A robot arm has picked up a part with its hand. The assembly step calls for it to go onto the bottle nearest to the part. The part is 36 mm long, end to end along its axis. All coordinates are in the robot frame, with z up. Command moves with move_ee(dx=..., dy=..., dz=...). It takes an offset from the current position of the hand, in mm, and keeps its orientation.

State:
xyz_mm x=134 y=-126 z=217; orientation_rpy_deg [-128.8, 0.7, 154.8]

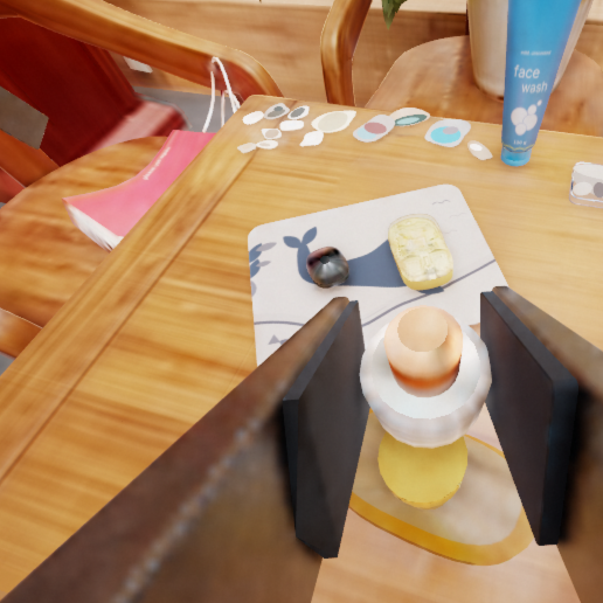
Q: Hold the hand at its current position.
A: move_ee(dx=0, dy=0, dz=0)
